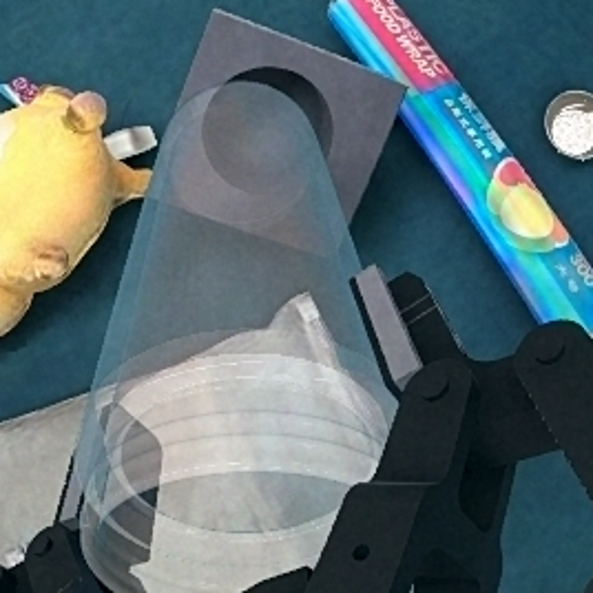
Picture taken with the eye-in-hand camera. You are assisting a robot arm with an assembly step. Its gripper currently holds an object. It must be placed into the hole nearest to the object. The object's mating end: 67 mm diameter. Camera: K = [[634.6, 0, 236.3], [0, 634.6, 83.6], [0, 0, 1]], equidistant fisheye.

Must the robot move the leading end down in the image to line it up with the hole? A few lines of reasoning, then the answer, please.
Leading end at [239, 154], hole at [267, 132]
Gap along the axis ≈ 64.5 mm
Pushed straight in, it lands at [237, 123]
Its miss has a component of 9.2 px up in the image
Scale that way ≈ 1.85 px/mm
Offset = 9.2 / 1.85 = 5.0 mm
Answer: yes
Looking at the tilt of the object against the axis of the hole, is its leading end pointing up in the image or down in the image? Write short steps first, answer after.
Leading end at [239, 154]
50 mm back along its center line: [240, 207]
If it were straight, that would be at [241, 190]
The difference has a component of 17.3 px down in the image
At about 2.67 px/mm, that's 17.3 / 2.67 = 6.5 mm
Its back end leans asin(6.5 / 50) = 7° that way, so its leading end points up in the image
Answer: up
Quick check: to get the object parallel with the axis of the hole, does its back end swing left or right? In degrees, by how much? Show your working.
Leading end at [239, 154]
50 mm back along its center line: [240, 207]
If it were straight, that would be at [241, 190]
The difference has a component of 1.0 px left
At about 2.83 px/mm, that's 1.0 / 2.83 = 0.4 mm
Its back end leans asin(0.4 / 50) = 0° that way
Answer: 0°
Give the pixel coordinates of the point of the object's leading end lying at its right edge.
[316, 154]
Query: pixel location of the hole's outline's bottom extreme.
[267, 195]
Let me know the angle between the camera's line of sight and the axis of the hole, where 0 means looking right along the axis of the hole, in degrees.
13°
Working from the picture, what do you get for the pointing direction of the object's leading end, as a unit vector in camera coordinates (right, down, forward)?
[-0.01, -0.27, 0.96]
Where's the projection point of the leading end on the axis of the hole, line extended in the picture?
[277, 165]
